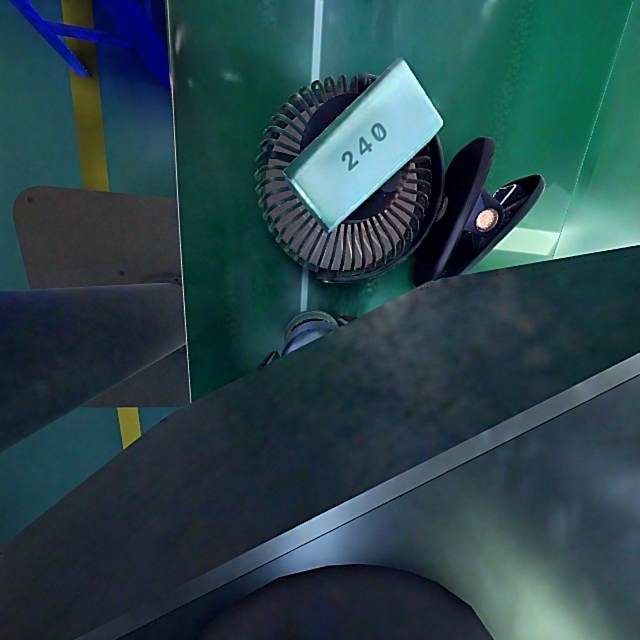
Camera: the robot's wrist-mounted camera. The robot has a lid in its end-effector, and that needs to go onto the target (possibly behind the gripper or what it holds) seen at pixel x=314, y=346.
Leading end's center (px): (317, 354)
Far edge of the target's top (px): (320, 372)
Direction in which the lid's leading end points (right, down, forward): [-0.13, -0.26, 0.96]
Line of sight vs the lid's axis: 26°

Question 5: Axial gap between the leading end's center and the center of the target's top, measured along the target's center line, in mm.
Unclear at this size: roughly 7 to 27 mm. A closer look would settle it.
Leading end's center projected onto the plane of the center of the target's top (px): (315, 347)
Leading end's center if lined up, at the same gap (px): (316, 352)

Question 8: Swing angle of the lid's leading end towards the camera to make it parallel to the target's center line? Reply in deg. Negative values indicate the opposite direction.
-3
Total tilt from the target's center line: 3°
